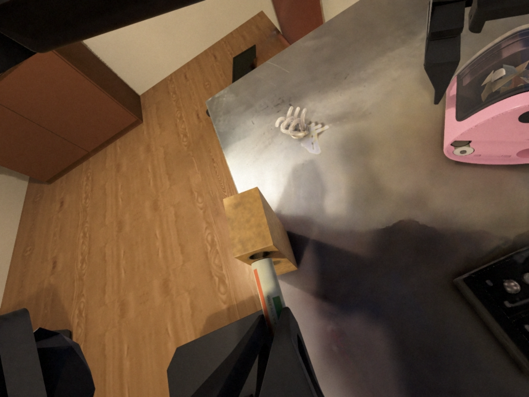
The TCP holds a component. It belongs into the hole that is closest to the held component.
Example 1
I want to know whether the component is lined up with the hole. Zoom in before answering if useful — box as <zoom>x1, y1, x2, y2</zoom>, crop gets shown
<zoom>200, 220, 330, 350</zoom>
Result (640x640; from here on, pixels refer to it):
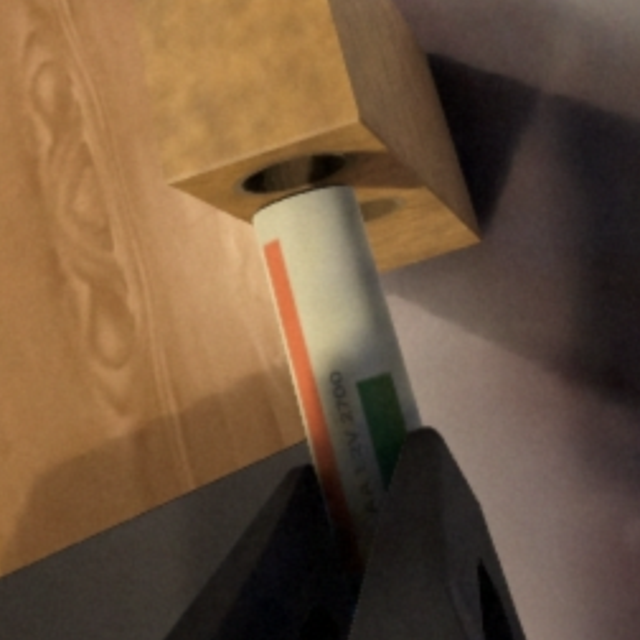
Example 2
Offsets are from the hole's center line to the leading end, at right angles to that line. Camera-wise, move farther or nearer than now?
Farther
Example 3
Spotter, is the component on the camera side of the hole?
Yes
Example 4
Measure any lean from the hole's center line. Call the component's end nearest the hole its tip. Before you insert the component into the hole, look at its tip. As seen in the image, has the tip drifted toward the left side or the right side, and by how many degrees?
The left side, 2 degrees
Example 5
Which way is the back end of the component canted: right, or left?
It's canted right.
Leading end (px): [302, 198]
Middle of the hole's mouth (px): [294, 174]
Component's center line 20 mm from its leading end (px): [343, 352]
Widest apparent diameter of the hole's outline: 107 px
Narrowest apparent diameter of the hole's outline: 29 px
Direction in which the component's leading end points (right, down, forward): [-0.27, -0.86, 0.43]
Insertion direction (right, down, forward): [-0.24, -0.85, 0.47]
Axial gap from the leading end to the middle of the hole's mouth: 0.0044 m
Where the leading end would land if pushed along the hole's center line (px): [294, 166]
